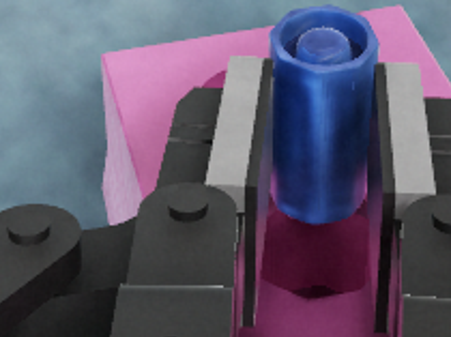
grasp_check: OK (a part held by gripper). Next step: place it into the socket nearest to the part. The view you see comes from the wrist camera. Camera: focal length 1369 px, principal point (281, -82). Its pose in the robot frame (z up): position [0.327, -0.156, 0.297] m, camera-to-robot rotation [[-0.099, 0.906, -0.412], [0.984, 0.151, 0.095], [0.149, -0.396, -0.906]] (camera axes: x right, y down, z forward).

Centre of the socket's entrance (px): (316, 248)
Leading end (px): (317, 190)
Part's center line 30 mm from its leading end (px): (324, 42)
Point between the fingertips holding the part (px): (321, 137)
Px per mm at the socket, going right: 6.5
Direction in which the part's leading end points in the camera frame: [-0.02, 0.84, 0.54]
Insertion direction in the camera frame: [-0.01, 0.85, 0.52]
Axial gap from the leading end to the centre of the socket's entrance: 1.4 mm
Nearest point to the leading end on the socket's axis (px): (317, 241)
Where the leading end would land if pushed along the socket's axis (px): (317, 196)
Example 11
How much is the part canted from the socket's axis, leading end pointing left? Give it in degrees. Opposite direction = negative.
1
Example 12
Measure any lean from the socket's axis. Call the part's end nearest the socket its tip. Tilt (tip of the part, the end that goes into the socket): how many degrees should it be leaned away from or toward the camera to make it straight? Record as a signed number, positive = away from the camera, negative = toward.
-2°
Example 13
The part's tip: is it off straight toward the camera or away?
Away, by 2°.
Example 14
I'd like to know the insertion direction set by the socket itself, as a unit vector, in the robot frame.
[0.56, 0.17, -0.81]
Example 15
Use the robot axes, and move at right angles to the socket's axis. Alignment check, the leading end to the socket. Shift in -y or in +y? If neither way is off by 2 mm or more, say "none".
none
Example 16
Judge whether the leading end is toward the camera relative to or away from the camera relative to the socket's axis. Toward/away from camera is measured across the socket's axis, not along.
Away
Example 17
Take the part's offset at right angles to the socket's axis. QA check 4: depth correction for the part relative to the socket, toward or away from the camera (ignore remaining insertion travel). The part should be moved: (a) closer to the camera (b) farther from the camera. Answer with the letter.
a
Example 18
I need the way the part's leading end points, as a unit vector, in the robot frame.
[0.54, 0.16, -0.83]
